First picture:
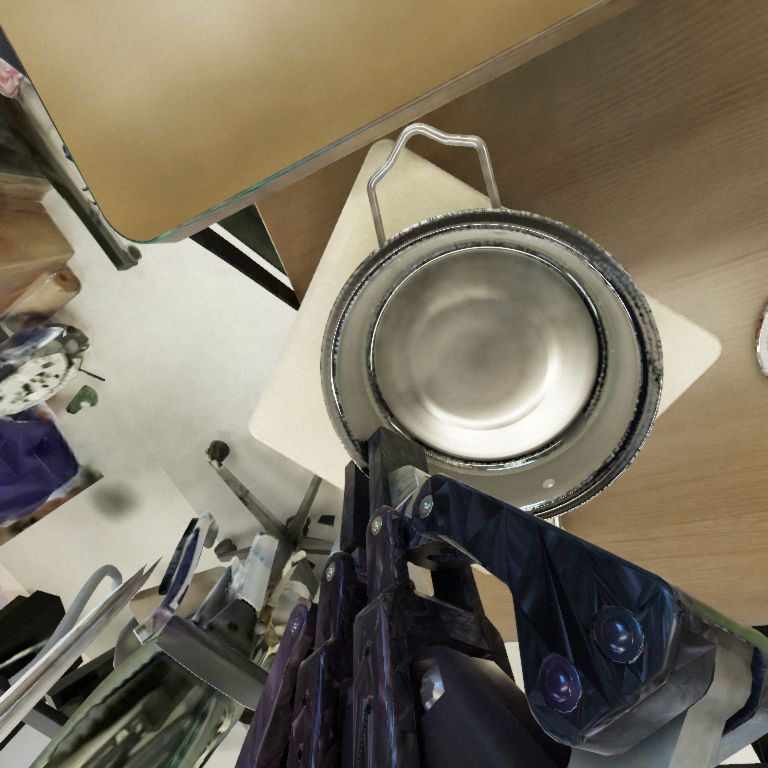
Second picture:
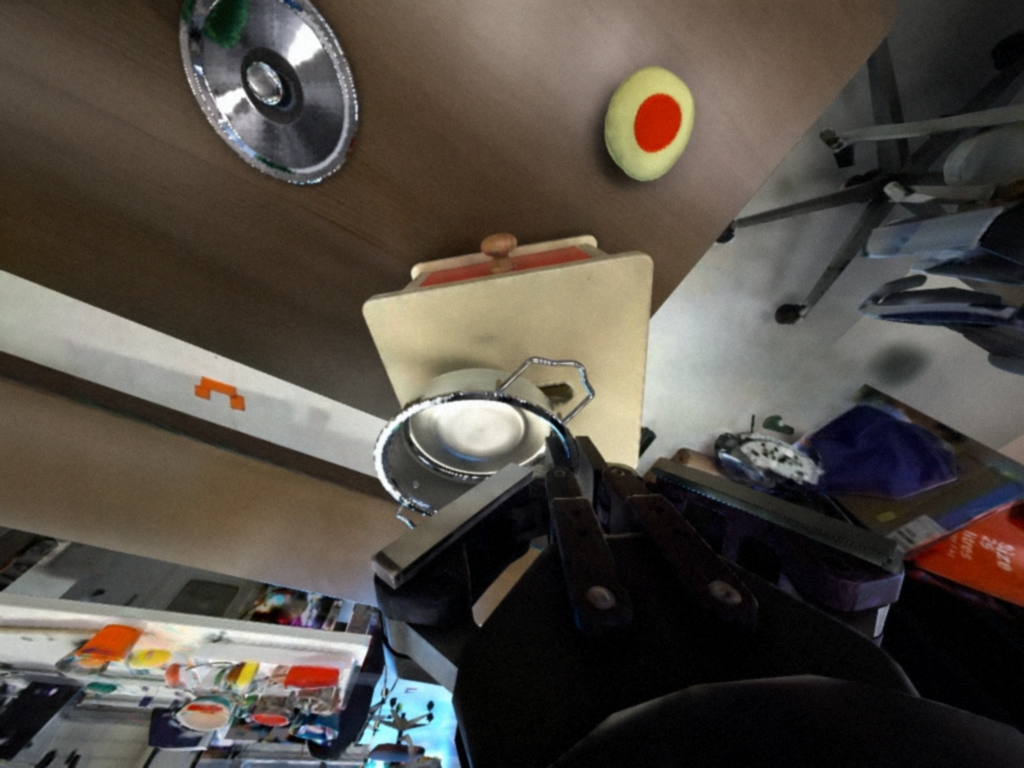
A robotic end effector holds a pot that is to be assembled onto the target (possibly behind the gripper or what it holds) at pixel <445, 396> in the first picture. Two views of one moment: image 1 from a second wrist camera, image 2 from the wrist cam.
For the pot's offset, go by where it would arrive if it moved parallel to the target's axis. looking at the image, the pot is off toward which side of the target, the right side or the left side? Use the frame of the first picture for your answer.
the right side
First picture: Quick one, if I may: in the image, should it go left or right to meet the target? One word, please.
left
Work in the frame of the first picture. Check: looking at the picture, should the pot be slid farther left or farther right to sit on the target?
Farther left
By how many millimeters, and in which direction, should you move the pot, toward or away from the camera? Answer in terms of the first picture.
22.7 mm away from the camera
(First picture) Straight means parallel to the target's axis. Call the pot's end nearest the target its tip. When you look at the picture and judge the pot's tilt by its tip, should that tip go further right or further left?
The tip should go further left.
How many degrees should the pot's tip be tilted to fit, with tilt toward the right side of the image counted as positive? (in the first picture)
-4°
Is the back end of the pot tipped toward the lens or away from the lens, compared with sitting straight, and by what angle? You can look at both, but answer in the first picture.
Toward the lens, 3°
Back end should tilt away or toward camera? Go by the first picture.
away
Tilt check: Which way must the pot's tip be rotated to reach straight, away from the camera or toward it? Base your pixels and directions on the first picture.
The tip must be rotated 3° toward the camera.
